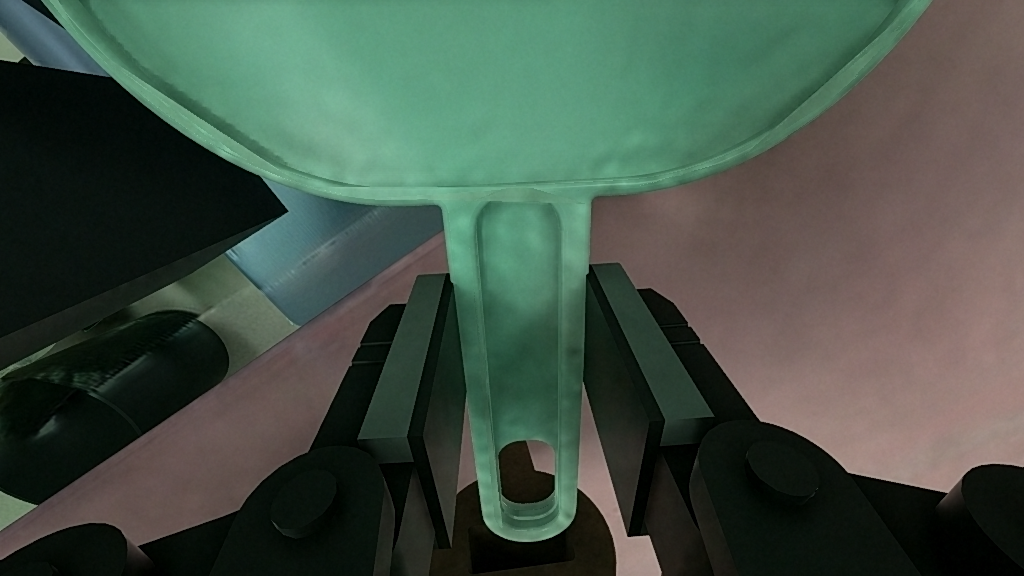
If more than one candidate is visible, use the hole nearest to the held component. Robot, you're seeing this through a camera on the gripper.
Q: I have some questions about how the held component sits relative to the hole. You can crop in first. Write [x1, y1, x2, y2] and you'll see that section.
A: [340, 116, 800, 576]
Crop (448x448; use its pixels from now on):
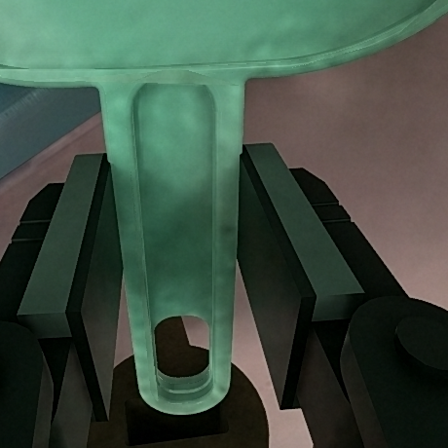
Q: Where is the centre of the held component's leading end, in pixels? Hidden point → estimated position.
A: (184, 401)
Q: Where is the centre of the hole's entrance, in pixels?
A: (174, 415)
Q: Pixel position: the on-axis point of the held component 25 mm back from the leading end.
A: (181, 324)
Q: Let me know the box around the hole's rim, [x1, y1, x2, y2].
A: [124, 387, 230, 447]
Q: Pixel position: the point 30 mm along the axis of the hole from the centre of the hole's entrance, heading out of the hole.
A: (170, 325)
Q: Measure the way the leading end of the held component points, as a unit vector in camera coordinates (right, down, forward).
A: [0.05, 0.92, 0.39]
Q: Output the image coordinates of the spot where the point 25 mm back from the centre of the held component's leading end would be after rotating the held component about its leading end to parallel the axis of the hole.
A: (182, 322)
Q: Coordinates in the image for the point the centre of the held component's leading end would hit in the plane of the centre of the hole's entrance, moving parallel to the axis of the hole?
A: (185, 423)
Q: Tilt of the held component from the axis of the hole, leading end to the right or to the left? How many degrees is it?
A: 0°
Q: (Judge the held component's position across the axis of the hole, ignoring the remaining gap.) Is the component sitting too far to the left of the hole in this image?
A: No
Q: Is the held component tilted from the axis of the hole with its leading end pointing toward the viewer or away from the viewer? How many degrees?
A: away, 1°
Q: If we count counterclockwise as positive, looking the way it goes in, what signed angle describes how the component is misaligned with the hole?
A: -4°
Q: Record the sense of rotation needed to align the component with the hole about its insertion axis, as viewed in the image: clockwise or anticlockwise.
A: anticlockwise
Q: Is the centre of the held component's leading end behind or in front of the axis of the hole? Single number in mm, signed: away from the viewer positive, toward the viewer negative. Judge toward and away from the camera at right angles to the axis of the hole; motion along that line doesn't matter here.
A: -2.2
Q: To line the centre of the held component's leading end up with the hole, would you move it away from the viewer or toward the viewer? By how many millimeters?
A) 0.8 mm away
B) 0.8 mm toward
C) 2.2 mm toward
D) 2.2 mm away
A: D
